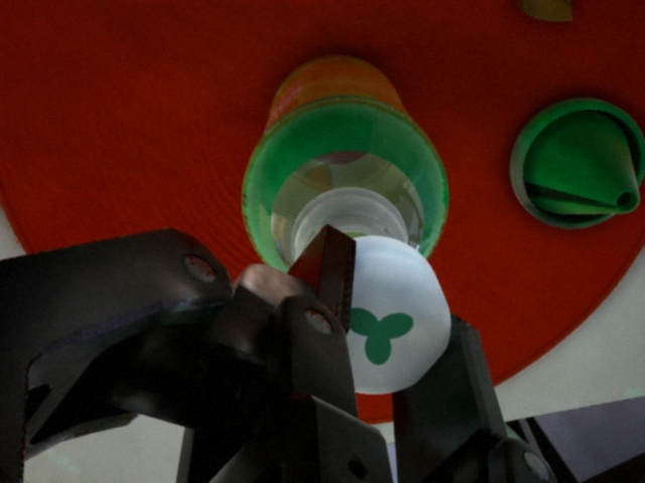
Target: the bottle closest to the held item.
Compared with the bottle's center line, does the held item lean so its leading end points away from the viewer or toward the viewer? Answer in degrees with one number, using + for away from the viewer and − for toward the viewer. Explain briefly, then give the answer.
Leading end at (370, 298)
10 mm back along its center line: (374, 318)
If it were straight, that would be at (374, 319)
The difference has a component of 1.3 px toward the viewer
At about 4.26 px/mm, that's 1.3 / 4.26 = 0.3 mm
Its rear end leans asin(0.3 / 10) = 2° that way, so its leading end points away from the viewer
Final answer: +2
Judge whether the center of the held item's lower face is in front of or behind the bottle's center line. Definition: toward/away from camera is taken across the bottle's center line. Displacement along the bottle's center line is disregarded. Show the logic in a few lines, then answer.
Leading end at (370, 298), bottle at (352, 270)
Gap along the axis ≈ 21.6 mm
Pushed straight on, it lands at (365, 261)
Its miss has a component of 7.5 px toward the viewer
Scale that way ≈ 3.63 px/mm
Offset = 7.5 / 3.63 = 2.1 mm
Final answer: In front
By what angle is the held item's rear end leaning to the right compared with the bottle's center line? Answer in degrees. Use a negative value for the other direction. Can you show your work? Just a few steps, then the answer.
Leading end at (370, 298)
10 mm back along its center line: (374, 318)
If it were straight, that would be at (374, 319)
The difference has a component of 0.5 px to the right
At about 4.79 px/mm, that's 0.5 / 4.79 = 0.1 mm
Its rear end leans asin(0.1 / 10) = 1° that way, so its leading end points to the left
Final answer: +1
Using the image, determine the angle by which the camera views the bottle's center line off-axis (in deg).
24
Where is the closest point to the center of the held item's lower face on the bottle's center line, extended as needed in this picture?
(356, 309)
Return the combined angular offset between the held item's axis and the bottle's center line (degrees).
2
